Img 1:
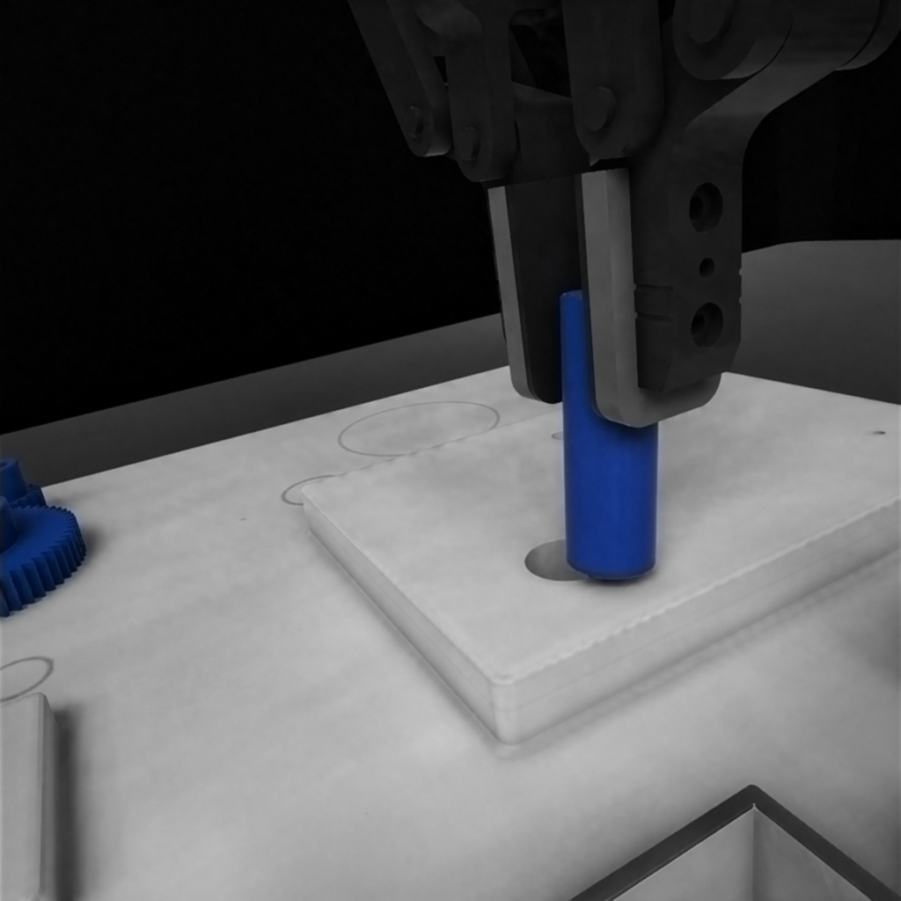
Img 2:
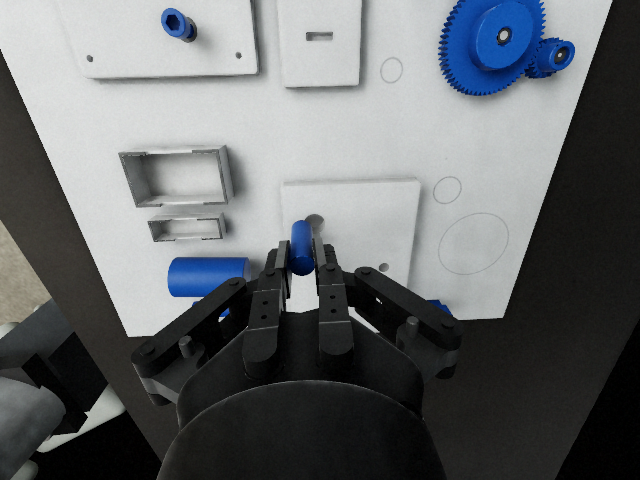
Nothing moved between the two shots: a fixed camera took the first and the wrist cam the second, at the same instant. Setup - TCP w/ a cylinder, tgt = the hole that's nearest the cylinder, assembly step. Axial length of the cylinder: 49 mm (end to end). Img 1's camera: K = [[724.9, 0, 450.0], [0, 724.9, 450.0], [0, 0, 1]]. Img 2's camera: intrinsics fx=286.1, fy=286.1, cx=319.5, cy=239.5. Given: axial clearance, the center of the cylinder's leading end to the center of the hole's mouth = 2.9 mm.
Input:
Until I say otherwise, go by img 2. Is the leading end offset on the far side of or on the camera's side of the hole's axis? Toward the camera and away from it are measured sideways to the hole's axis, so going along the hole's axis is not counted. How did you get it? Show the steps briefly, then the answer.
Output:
Img 2: leading end at [301, 229], hole at [314, 224]
Img 1: leading end at [610, 560], hole at [567, 558]
Let g be the gap along the axis, d the offset away from img 2's camera, and s the offset to the right in img 2
s ≈ -10.1 mm
In img 2 it looks 3.1 mm out along the axis: 0.4 g + 0.91 d + 0.05 s = 3.1
In img 1 it looks -0.9 mm out along the axis: 0.87 g + 0.26 d + 0.41 s = -0.9
Solving: g = 2.9 mm, d = 2.7 mm
=> far side
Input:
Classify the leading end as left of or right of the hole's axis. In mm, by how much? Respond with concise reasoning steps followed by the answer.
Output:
Leading end at [301, 229], hole at [314, 224]
Gap along the axis ≈ 2.9 mm
Pushed straight in, it lands at [301, 227]
Its miss has a component of 12.8 px left
Scale that way ≈ 1.27 px/mm
Offset = 12.8 / 1.27 = 10.1 mm
=> left, 10.1 mm
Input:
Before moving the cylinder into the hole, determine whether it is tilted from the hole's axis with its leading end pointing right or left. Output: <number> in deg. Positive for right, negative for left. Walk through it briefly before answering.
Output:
Leading end at [301, 229]
30 mm back along its center line: [302, 250]
If it were straight, that would be at [301, 247]
The difference has a component of 0.7 px right
At about 1.45 px/mm, that's 0.7 / 1.45 = 0.5 mm
Its back end leans asin(0.5 / 30) = 1° that way, so its leading end points left
=> -1
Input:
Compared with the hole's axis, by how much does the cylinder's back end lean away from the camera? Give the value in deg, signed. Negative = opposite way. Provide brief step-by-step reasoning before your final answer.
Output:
Leading end at [301, 229]
30 mm back along its center line: [302, 250]
If it were straight, that would be at [301, 247]
The difference has a component of 2.9 px away from the camera
At about 1.27 px/mm, that's 2.9 / 1.27 = 2.3 mm
Its back end leans asin(2.3 / 30) = 4° that way, so its leading end points towards the camera
=> 4
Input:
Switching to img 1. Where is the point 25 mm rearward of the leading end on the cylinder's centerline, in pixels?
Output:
[610, 430]
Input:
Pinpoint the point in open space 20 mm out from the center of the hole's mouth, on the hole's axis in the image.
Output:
[559, 464]
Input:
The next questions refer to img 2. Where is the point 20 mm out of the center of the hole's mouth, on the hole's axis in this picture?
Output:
[315, 235]
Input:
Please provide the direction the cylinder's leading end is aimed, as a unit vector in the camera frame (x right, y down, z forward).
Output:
[-0.06, -0.52, 0.85]
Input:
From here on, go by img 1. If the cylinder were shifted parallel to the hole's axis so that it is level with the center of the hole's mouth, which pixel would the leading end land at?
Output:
[611, 573]
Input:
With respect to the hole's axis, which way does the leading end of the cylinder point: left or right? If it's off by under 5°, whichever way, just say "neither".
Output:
neither
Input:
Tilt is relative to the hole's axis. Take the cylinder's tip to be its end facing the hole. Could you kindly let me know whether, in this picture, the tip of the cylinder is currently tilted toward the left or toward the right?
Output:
The tip is tilted toward the left.
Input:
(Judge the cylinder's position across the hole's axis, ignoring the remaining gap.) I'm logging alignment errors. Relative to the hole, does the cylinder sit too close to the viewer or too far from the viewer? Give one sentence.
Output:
It sits too close to the viewer.
